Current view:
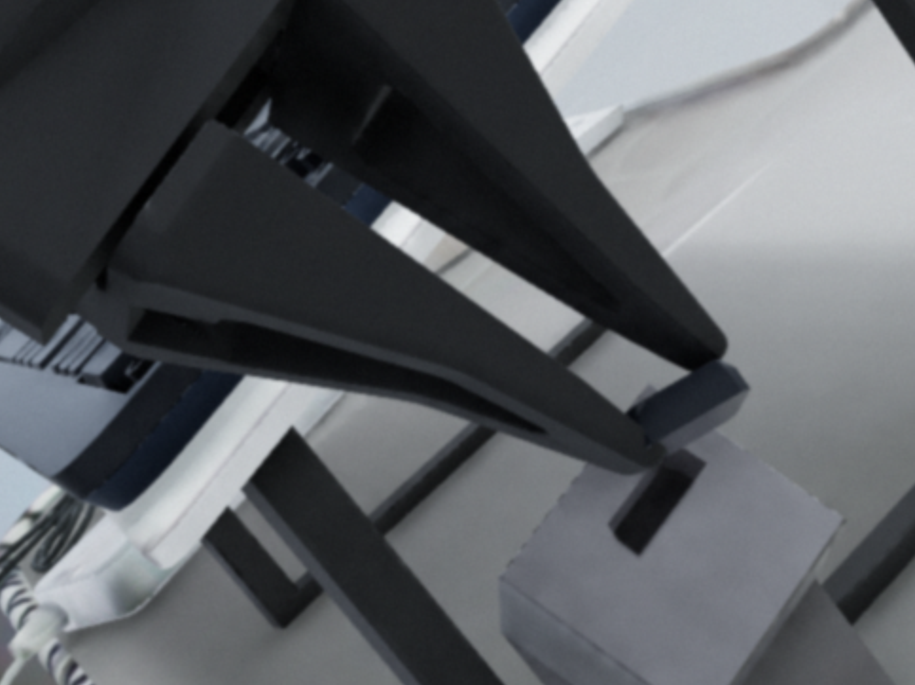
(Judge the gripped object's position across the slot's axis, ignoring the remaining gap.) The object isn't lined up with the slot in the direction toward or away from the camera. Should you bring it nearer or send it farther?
Nearer

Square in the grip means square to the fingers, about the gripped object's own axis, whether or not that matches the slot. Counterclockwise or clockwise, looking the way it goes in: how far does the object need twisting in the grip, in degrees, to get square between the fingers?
counterclockwise, 29 degrees

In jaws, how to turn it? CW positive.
-29°

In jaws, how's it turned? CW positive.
+29°

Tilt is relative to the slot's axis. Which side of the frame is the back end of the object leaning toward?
Right

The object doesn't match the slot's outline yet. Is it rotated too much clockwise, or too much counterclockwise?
It's rotated too much clockwise.

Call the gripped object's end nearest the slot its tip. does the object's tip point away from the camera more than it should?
yes

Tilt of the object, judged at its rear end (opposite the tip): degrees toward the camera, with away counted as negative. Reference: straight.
6°
